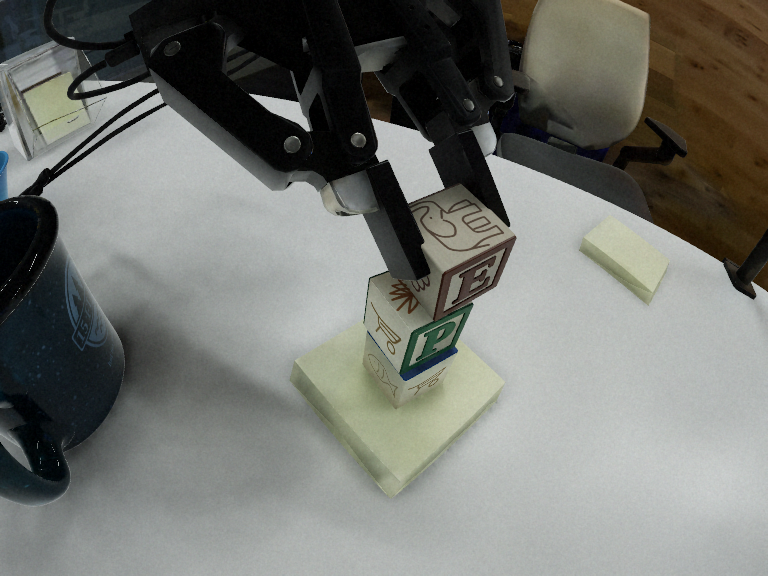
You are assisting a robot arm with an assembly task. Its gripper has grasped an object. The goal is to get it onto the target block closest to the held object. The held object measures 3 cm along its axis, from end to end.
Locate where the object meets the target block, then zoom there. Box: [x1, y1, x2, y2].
[340, 160, 550, 370]
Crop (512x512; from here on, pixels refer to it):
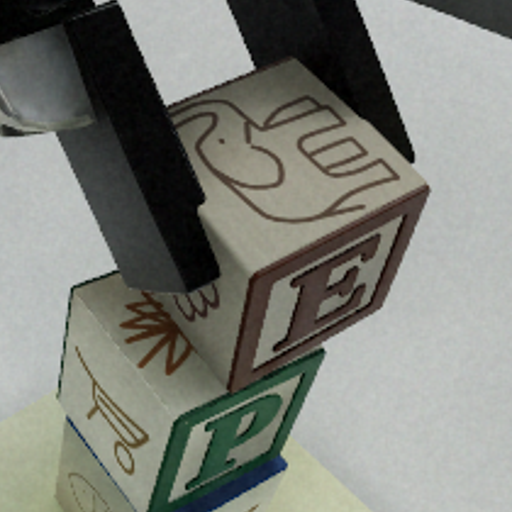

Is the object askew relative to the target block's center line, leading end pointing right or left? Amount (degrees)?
Right, 4°

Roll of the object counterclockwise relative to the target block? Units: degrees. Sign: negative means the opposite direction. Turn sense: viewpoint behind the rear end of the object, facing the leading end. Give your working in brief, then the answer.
Across its leading end, its midline runs from (200, 217) to (309, 351)
Matched to the target block, that would run from (198, 218) to (311, 349)
So it's rolled about 2° clockwise
Final answer: -2

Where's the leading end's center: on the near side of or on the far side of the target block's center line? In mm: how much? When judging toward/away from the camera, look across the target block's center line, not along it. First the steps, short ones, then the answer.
Leading end at (253, 281), target block at (199, 317)
Gap along the axis ≈ 4.8 mm
Pushed straight on, it lands at (246, 302)
Its miss has a component of 28.4 px to the far side
Scale that way ≈ 4.47 px/mm
Offset = 28.4 / 4.47 = 6.4 mm
Final answer: Far side, 6.4 mm

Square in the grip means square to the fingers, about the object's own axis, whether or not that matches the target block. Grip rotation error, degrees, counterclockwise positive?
-2°

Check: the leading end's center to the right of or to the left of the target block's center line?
Right

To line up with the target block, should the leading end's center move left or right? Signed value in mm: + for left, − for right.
6.3

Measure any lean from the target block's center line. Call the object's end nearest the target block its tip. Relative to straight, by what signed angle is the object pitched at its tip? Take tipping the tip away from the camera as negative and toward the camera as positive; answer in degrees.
-12°

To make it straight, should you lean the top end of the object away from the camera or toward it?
away

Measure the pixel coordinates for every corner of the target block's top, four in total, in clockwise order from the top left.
(68, 285), (217, 231), (330, 349), (177, 422)

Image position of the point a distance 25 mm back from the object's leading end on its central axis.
(274, 174)

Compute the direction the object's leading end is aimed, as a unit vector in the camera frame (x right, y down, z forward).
[0.01, 0.54, 0.84]

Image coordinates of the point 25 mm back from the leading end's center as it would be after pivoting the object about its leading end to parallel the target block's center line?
(293, 153)

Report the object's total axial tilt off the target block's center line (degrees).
13°
